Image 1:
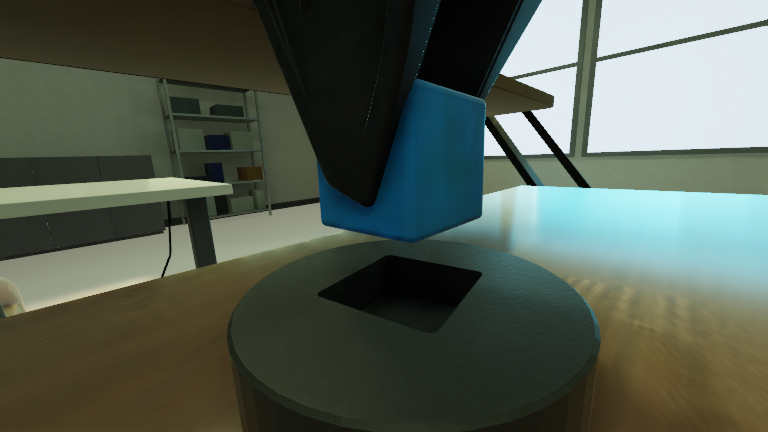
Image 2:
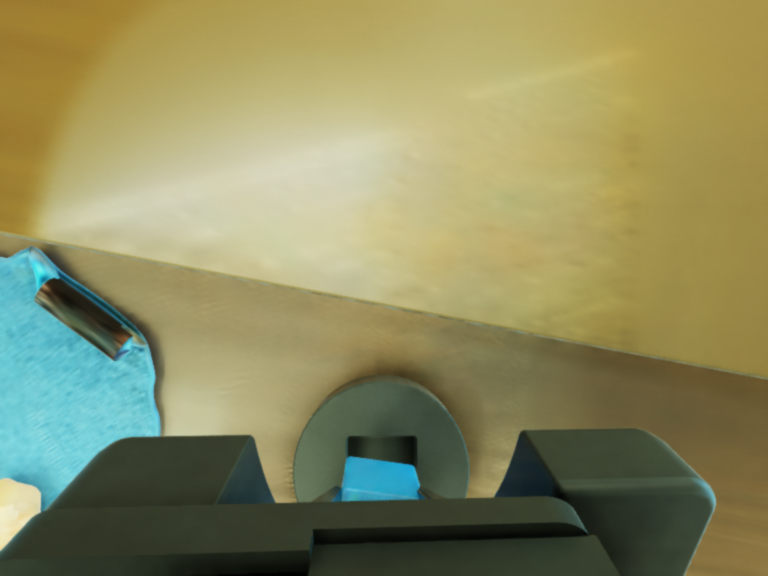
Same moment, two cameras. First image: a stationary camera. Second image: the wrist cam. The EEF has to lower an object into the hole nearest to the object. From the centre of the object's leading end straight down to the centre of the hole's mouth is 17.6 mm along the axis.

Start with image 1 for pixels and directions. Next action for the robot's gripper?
Roll the object 8.5 degrees anticlockwise, as seen from its back end. Move the object 3.1 mm away from the viewer. Then push it straight in.
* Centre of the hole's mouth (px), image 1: (404, 282)
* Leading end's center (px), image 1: (402, 222)
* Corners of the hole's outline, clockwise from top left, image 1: (313, 294), (388, 254), (484, 272), (434, 335)
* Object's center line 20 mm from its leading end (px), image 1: (401, 138)
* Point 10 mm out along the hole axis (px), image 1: (403, 247)
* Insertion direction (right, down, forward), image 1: [0.04, 0.98, 0.20]
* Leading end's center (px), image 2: (376, 493)
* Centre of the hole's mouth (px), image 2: (381, 471)
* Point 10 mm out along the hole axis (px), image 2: (381, 481)
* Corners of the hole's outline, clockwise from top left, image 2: (345, 436), (417, 435), (417, 506), (345, 507)
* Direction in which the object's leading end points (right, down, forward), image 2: [-0.04, 0.07, 1.00]
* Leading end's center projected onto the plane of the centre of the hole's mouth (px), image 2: (376, 474)
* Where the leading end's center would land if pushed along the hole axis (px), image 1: (404, 288)
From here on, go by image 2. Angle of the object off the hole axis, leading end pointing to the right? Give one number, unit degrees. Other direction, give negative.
-1.0
